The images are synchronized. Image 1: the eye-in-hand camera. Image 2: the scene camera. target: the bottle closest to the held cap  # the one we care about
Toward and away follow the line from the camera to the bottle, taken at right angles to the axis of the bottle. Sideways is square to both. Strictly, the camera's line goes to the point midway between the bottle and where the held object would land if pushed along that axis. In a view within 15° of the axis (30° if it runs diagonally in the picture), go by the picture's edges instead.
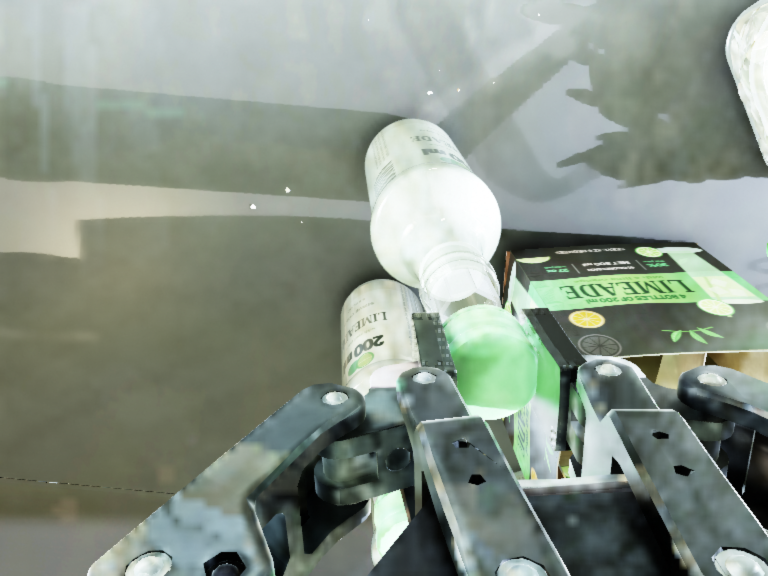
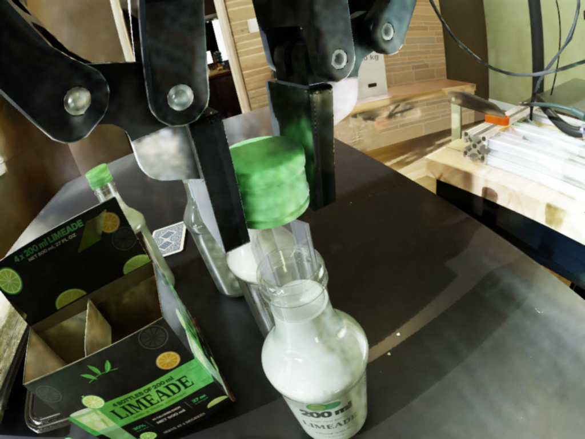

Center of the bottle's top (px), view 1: [470, 319]
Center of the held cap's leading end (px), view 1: [479, 345]
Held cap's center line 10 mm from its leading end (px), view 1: [486, 364]
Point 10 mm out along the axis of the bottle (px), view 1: [477, 338]
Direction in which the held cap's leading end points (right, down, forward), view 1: [-0.04, -0.38, 0.92]
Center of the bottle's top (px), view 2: [280, 235]
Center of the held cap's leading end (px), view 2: [268, 204]
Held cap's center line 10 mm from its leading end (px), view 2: [262, 175]
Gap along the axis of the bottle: 11.1 mm
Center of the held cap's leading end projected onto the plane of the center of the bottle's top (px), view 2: [276, 233]
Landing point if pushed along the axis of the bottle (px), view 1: [471, 324]
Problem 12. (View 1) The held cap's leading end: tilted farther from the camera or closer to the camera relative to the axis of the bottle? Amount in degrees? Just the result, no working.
5.6° farther
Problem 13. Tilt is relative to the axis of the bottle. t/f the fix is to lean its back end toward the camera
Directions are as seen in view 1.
false
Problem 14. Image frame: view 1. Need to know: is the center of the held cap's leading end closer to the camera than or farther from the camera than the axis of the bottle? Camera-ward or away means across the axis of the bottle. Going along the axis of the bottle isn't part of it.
Farther
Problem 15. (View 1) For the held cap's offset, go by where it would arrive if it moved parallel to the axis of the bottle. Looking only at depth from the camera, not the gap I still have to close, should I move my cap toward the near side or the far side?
Toward the near side.
